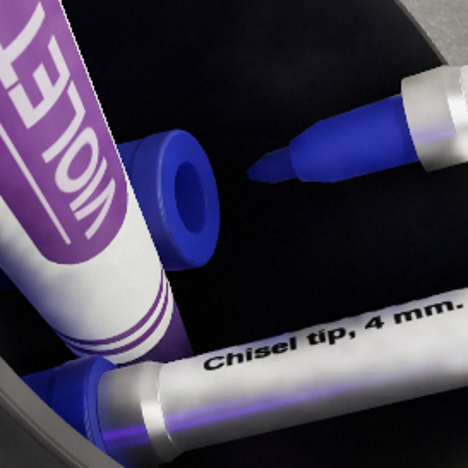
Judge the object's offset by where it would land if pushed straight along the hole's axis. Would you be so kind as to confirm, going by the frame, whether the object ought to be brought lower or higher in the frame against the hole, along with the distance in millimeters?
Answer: Lower, 2 mm
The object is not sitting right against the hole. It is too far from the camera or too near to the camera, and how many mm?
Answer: Too far from the camera, by 2 mm.
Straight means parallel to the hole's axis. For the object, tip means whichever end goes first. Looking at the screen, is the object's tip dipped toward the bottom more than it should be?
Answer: Yes
